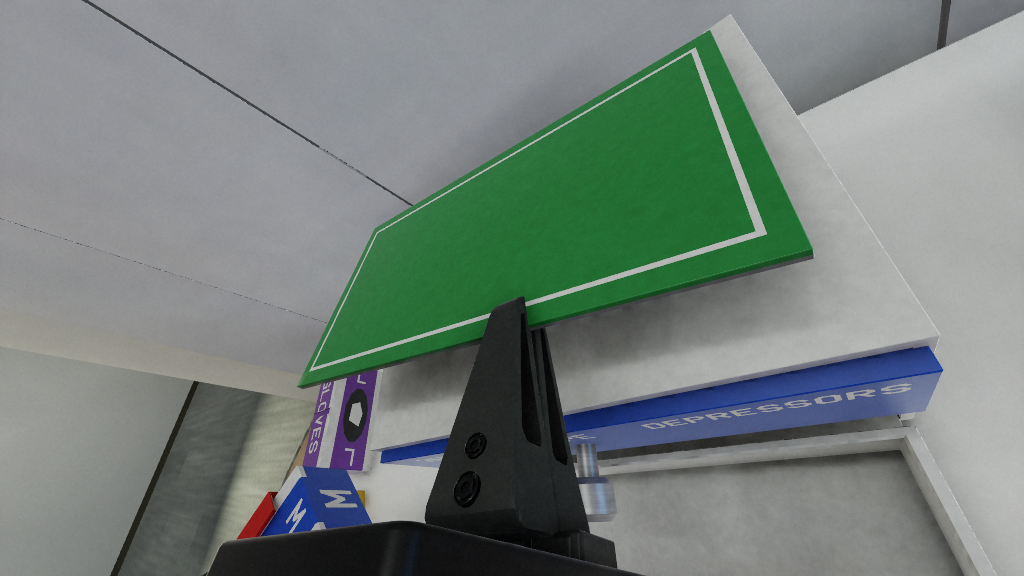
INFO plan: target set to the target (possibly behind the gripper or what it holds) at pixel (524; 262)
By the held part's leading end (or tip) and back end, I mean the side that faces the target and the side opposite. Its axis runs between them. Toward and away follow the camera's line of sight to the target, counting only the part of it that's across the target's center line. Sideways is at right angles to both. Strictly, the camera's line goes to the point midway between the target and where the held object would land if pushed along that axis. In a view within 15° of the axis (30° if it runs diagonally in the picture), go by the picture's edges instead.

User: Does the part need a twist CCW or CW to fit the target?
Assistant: It needs a 3.1° twist CCW.
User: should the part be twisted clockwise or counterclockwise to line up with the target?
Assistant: counterclockwise
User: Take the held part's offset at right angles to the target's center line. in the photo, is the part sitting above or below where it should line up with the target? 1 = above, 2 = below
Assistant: 2
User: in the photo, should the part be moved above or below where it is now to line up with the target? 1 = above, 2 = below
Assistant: 1
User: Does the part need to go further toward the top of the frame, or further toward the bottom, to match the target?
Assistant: Further toward the top
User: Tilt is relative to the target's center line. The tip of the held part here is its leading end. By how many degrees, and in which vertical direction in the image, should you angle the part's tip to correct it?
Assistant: 9.8° up
